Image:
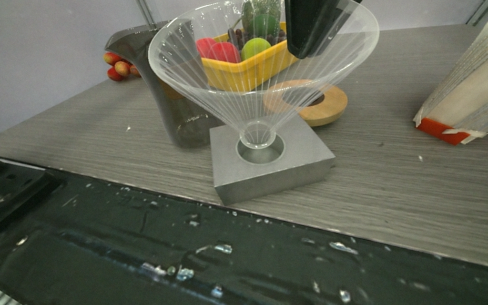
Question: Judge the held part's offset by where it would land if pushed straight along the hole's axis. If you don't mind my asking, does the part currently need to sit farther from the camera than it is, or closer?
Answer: closer
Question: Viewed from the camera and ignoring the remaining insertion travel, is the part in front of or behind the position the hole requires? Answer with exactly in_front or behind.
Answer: behind
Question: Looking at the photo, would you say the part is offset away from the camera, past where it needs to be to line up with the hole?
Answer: Yes
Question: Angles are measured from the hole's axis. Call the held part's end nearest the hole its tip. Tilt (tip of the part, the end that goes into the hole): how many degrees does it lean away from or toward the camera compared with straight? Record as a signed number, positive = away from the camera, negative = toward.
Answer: 11°
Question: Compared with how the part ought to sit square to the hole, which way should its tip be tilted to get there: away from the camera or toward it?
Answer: Toward it
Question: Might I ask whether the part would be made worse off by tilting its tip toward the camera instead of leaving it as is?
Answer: No
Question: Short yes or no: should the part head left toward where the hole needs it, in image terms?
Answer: No
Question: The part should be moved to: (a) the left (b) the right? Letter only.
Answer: b
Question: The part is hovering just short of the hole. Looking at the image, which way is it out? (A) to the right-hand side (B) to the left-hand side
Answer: B
